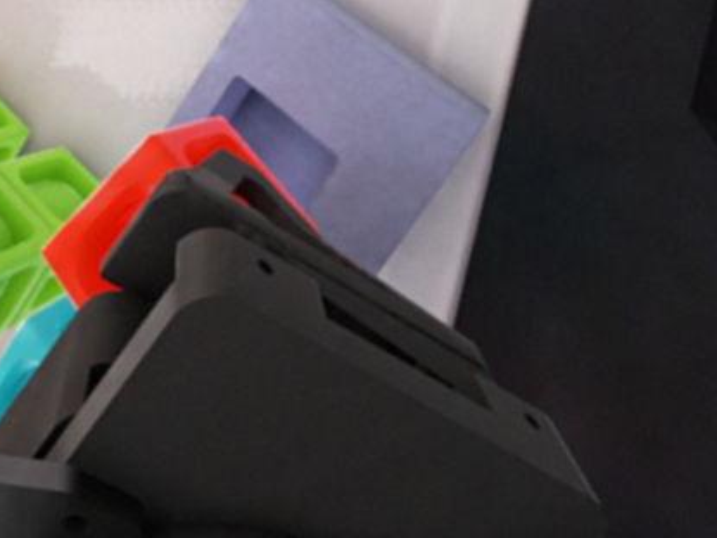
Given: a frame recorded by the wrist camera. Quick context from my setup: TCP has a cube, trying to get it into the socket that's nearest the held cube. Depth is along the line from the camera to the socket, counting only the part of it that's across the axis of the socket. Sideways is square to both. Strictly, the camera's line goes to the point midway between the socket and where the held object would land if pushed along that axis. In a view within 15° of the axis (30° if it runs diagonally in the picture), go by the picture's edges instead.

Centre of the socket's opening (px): [250, 167]
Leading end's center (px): [219, 221]
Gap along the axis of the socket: 34.9 mm
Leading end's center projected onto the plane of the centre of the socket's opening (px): [263, 193]

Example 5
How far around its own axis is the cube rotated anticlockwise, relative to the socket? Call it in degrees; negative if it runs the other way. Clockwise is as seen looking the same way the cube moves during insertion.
-10

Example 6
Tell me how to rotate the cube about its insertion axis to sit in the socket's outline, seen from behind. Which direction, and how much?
Counterclockwise, 10 degrees

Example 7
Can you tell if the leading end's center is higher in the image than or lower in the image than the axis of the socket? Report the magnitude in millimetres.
Lower, 9.6 mm

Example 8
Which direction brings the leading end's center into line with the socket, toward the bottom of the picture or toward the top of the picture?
Up

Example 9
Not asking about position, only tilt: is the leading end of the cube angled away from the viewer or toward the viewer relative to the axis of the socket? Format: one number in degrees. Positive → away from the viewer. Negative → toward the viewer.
3

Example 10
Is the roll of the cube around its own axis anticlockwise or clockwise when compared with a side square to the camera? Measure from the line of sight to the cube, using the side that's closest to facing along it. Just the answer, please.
Anticlockwise
